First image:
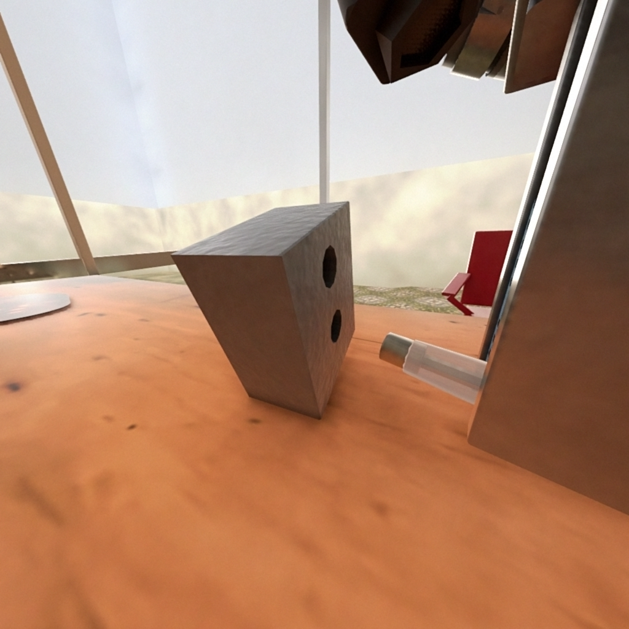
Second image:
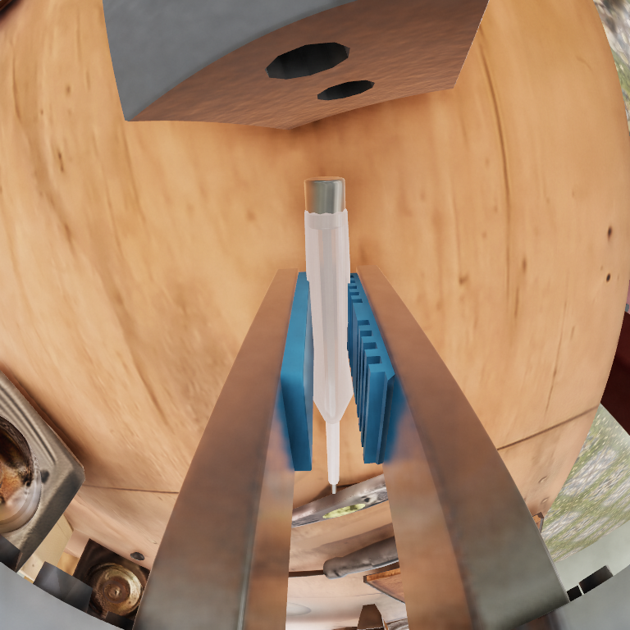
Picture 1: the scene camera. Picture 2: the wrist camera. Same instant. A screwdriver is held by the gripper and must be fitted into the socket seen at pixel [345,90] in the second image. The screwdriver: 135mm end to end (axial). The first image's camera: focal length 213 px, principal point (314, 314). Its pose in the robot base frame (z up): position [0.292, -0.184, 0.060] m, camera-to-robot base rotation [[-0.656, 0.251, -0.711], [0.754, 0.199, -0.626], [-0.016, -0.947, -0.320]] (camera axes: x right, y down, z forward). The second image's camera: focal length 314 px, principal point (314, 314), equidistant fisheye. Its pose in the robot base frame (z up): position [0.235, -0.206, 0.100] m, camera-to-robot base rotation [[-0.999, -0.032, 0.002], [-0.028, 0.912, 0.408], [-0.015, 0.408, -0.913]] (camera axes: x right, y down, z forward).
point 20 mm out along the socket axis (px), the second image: (369, 173)
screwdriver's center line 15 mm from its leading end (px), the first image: (438, 366)
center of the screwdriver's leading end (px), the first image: (384, 345)
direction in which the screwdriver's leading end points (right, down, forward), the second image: [-0.05, -0.85, -0.52]
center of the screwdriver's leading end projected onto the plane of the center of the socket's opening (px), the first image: (327, 336)
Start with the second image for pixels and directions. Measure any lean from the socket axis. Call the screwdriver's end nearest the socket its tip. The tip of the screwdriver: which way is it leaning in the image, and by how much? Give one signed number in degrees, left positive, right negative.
-13.2°
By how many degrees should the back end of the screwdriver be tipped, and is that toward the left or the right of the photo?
13.2°, toward the right.
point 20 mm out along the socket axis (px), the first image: (392, 334)
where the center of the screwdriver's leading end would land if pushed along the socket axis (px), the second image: (301, 101)
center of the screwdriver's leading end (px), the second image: (324, 178)
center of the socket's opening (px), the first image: (336, 326)
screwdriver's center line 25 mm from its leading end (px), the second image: (328, 280)
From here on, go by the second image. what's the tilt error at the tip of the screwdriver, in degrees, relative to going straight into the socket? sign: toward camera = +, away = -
+6.5°
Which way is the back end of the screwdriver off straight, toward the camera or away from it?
Away from the camera, by 6.5°.
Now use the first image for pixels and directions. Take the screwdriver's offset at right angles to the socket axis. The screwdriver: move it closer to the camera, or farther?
Farther
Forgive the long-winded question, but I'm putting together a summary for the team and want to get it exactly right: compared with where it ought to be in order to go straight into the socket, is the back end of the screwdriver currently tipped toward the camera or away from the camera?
Toward
